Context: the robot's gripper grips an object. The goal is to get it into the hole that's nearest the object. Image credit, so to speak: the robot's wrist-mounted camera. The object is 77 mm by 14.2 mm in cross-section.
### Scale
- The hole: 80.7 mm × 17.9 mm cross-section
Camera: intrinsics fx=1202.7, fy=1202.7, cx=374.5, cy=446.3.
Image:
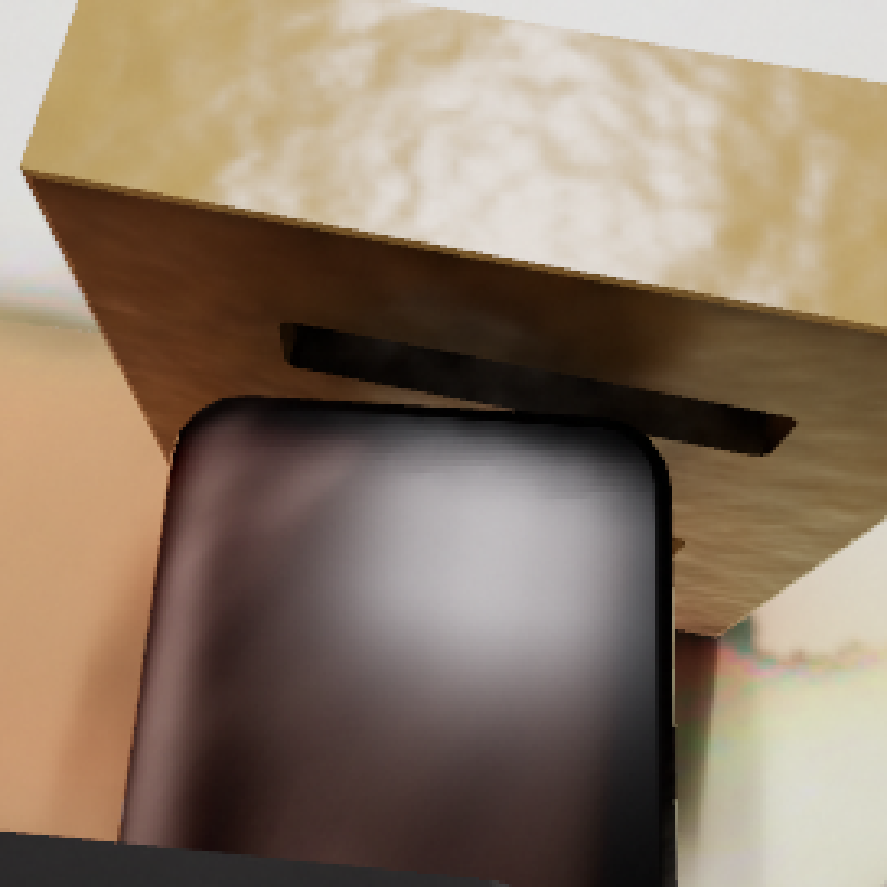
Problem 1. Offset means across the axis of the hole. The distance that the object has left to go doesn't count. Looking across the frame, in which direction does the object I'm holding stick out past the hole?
To the left.
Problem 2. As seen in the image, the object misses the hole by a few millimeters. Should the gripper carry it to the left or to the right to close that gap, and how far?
To the right, 15.9 mm
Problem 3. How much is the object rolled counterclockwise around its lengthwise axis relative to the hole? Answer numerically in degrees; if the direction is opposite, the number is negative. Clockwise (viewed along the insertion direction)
1
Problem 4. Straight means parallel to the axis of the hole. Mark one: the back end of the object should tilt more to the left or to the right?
left
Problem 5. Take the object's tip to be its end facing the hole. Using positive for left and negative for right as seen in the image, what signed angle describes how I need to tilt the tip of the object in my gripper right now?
-8°
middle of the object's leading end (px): (422, 417)
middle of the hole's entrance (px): (529, 391)
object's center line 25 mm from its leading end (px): (413, 569)
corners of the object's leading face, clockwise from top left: (214, 388), (635, 414), (619, 445), (225, 421)
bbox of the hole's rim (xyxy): [277, 319, 802, 458]
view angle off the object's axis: 68 degrees
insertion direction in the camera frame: [0.20, -0.92, 0.33]
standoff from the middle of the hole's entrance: 6.7 mm
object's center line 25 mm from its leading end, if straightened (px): (391, 566)
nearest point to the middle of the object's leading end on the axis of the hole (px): (522, 429)
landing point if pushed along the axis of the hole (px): (430, 380)
